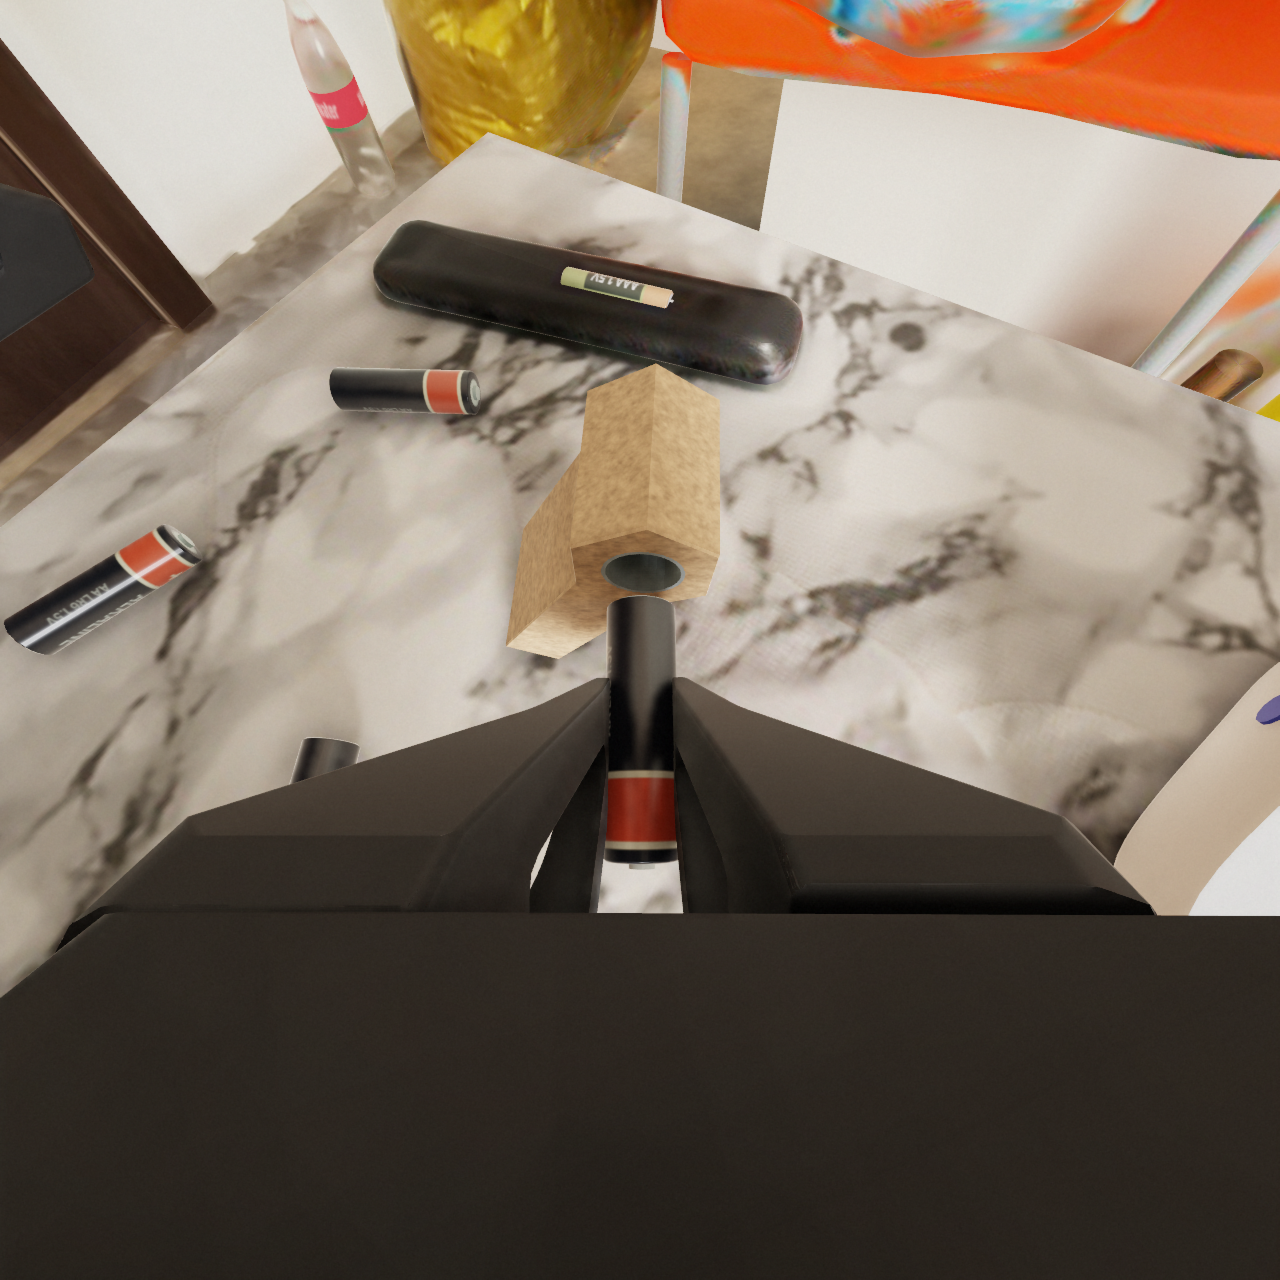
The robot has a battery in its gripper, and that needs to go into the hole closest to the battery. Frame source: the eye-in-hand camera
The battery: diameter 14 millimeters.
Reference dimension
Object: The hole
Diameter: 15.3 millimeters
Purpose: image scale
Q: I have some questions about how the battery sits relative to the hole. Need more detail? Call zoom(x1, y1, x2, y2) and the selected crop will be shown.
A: zoom(430, 490, 860, 920)
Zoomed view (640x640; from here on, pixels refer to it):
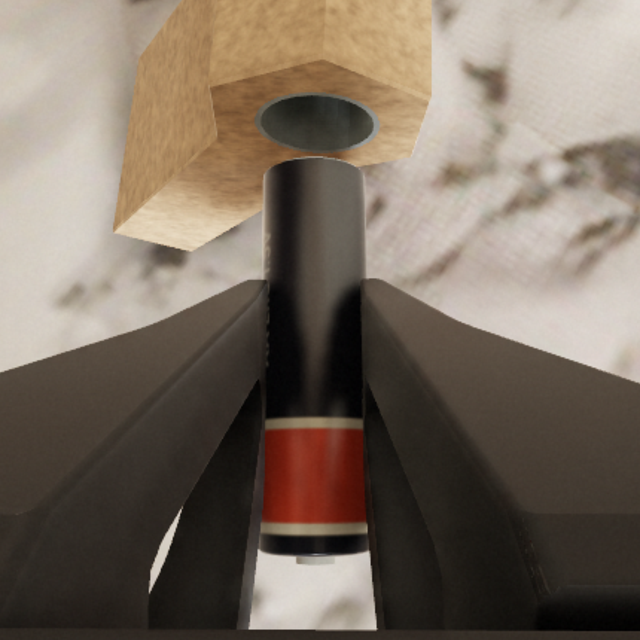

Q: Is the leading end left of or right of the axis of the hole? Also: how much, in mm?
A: Left, 0.1 mm

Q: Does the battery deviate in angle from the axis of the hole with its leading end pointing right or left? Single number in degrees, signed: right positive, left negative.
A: -3.2

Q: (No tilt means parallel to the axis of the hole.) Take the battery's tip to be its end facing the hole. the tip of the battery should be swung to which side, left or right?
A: right

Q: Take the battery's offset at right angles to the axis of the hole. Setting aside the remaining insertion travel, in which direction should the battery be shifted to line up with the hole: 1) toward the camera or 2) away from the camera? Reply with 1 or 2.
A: 1

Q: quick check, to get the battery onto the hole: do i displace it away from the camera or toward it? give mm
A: toward the camera, 4.9 mm

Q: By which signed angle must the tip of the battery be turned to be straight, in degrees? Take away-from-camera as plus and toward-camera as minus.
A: +4.1°

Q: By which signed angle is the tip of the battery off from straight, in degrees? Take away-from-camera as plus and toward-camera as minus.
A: -4.1°

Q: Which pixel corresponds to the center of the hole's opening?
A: x=317, y=124

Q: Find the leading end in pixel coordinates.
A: x=313, y=174

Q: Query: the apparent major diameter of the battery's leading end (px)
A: 101 px

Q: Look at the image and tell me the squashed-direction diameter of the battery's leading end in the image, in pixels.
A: 36 px

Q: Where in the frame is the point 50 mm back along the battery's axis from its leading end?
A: x=315, y=563

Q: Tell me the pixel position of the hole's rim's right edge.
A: x=373, y=128

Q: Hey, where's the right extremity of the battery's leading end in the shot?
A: x=364, y=174

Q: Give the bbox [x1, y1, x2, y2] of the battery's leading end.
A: [263, 155, 364, 191]

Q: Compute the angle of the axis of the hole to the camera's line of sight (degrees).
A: 61.5°

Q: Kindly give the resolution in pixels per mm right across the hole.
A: 7.4

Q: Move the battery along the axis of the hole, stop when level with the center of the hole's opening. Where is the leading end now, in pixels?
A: x=315, y=141

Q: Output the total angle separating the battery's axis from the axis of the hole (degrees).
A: 5.2°
